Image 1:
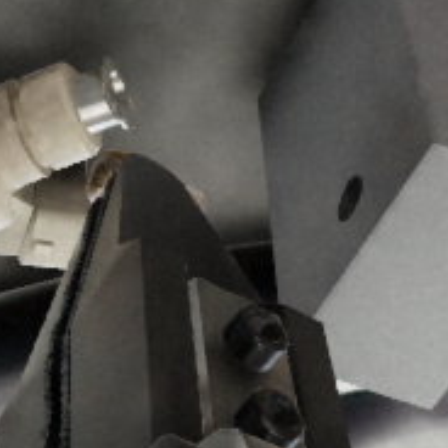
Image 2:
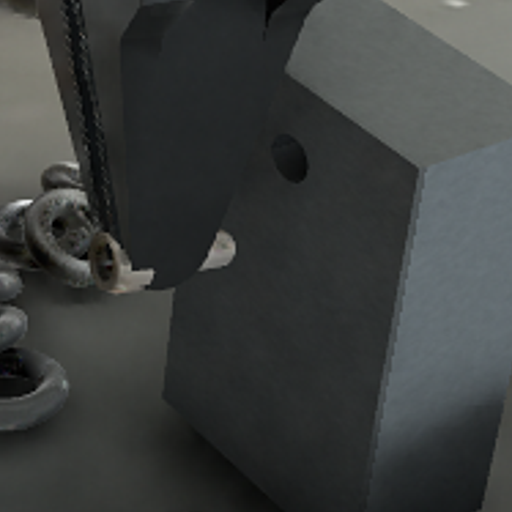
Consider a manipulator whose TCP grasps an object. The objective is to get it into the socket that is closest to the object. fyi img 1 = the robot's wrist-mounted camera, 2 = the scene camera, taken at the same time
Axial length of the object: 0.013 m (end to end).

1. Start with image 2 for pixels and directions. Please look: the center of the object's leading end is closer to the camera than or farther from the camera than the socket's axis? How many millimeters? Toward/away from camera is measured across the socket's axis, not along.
6.6 mm closer

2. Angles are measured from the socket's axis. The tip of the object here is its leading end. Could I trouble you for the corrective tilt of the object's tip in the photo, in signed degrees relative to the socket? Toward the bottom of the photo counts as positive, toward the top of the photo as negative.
-10°

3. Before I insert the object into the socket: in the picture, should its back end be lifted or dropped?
Dropped

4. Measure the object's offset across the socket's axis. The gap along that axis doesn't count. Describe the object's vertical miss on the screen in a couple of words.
Too far down

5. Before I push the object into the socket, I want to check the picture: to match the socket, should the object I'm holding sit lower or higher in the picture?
higher
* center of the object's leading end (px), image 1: (199, 210)
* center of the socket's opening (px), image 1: (350, 197)
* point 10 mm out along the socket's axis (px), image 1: (272, 170)
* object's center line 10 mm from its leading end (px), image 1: (125, 184)
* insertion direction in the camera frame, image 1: [0.91, 0.35, 0.23]
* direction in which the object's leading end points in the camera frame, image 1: [0.84, 0.36, 0.40]
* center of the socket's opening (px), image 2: (289, 158)
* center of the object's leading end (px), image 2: (227, 246)
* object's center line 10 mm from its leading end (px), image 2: (136, 257)
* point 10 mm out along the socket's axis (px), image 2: (211, 183)
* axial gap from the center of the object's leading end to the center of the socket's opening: 14.8 mm
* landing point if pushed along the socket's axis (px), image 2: (345, 206)
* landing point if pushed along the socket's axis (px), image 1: (312, 249)
